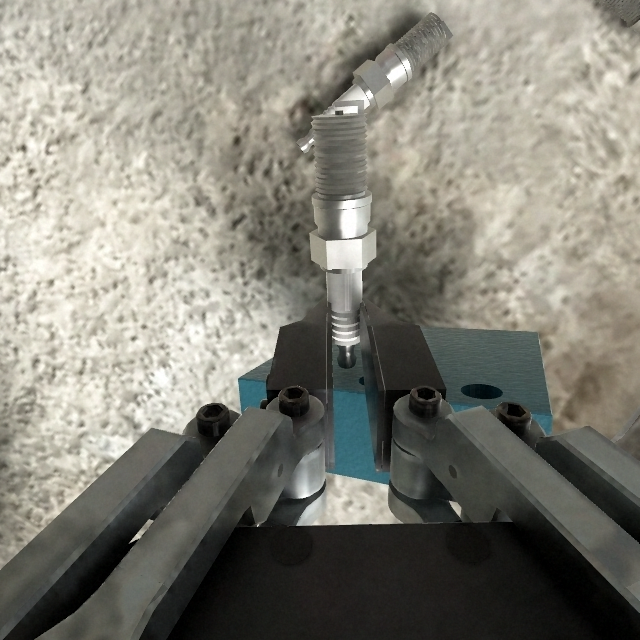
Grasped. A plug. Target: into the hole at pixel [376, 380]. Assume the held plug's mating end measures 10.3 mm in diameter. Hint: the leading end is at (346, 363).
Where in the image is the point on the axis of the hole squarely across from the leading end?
(376, 370)
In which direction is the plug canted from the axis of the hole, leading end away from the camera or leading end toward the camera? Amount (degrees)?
Away, 15°
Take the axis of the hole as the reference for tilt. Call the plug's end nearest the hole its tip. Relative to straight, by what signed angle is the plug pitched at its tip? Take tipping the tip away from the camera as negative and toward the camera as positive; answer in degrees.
-15°
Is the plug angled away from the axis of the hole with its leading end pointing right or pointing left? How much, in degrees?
Left, 1°
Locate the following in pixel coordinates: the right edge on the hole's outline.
(394, 380)
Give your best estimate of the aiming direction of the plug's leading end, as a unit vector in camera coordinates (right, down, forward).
[0.06, 0.88, 0.47]
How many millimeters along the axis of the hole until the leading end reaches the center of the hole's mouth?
3.2 mm
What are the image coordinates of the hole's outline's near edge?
(377, 387)
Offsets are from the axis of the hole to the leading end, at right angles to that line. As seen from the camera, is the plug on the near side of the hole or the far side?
far
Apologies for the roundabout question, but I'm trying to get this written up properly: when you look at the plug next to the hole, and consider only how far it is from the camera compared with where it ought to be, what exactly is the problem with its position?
It's too far from the camera
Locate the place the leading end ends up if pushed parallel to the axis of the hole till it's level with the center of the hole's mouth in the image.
(347, 373)
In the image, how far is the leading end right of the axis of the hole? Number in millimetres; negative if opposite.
-9.1
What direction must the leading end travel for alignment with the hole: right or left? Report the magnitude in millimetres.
Right, 9.1 mm
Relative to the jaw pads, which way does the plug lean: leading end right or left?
Right
